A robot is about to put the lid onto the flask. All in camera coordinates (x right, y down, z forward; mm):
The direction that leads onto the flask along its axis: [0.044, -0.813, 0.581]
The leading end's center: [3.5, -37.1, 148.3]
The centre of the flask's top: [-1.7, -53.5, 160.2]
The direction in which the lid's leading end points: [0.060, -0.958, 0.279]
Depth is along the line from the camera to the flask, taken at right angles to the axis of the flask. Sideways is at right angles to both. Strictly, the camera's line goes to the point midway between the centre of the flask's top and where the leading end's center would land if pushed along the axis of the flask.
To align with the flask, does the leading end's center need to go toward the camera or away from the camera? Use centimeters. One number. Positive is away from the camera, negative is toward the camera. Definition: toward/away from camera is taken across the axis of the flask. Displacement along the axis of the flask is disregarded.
0.04
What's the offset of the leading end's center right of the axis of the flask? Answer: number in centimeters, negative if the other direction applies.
0.61
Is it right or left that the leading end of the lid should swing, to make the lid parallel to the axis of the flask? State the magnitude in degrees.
0 deg
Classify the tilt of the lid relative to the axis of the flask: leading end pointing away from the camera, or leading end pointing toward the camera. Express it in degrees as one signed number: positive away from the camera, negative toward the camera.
-19
